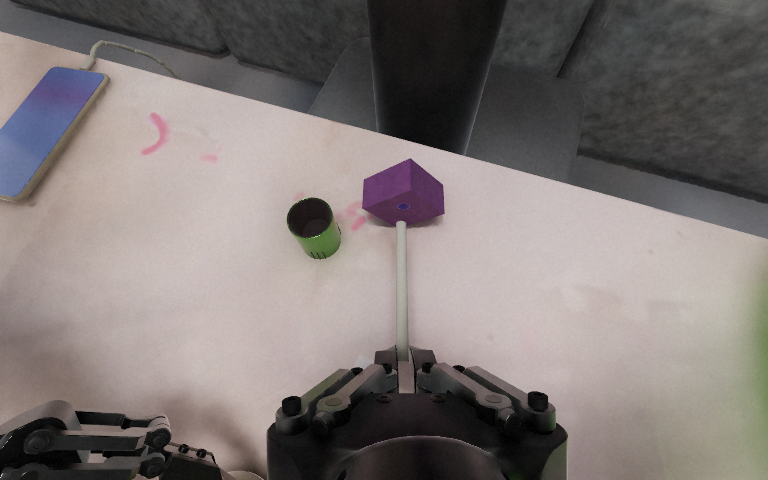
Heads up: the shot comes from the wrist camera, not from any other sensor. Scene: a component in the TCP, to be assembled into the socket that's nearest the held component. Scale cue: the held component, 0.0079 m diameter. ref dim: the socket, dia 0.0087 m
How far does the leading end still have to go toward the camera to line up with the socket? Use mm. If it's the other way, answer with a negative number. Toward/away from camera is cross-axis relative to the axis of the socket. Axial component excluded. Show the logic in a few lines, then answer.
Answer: Leading end at (401, 223), socket at (403, 206)
Gap along the axis ≈ 12.9 mm
Pushed straight in, it lands at (401, 208)
Its miss has a component of 2.0 px away from the camera
Scale that way ≈ 0.62 px/mm
Offset = 2.0 / 0.62 = 3.2 mm
So: 3.2

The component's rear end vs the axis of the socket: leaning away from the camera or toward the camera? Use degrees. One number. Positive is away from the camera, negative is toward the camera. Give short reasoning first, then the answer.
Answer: If it were straight, the component would be seen about 64° from end-on
It's seen about 55° from end-on
Its rear end leans 64 - 55 = 9° toward the camera, so its leading end points away from the camera
So: -9

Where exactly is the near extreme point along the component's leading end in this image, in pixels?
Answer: (401, 220)

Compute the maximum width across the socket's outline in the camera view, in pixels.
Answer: 11 px

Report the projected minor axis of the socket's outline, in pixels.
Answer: 5 px

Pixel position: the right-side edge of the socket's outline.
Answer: (409, 206)

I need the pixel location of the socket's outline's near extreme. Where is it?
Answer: (403, 203)

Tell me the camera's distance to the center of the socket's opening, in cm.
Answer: 27.6 cm

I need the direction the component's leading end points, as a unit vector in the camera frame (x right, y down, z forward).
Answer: [0.02, -0.84, 0.54]

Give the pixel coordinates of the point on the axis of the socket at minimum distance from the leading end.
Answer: (403, 221)

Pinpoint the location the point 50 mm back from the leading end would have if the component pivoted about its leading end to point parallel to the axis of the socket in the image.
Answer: (400, 286)
